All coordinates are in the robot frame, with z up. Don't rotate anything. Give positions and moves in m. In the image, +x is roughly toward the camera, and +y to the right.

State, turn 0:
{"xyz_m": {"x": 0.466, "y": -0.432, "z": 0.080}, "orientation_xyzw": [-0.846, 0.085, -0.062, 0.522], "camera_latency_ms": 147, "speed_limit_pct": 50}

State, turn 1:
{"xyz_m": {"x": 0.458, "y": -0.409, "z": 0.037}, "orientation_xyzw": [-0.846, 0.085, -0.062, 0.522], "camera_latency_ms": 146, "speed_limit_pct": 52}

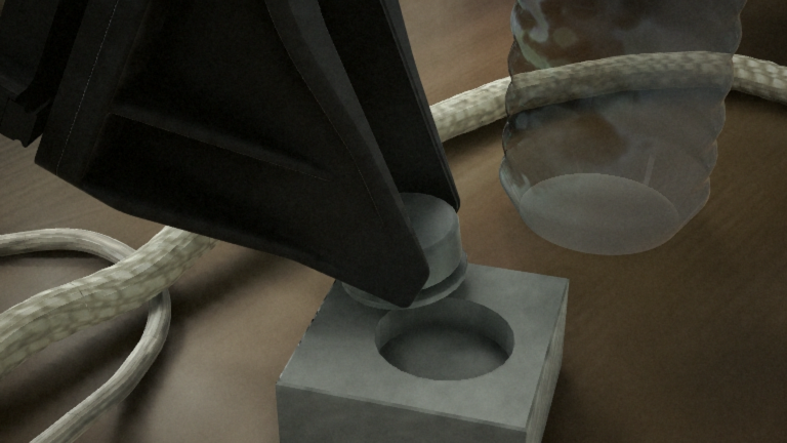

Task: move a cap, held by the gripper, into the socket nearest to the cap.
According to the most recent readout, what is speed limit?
52%
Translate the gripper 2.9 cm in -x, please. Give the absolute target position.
{"x": 0.429, "y": -0.409, "z": 0.037}
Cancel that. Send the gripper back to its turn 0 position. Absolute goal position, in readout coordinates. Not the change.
{"x": 0.466, "y": -0.432, "z": 0.080}
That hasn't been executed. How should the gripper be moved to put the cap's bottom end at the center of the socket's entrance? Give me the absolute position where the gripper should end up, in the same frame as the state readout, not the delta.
{"x": 0.480, "y": -0.399, "z": 0.034}
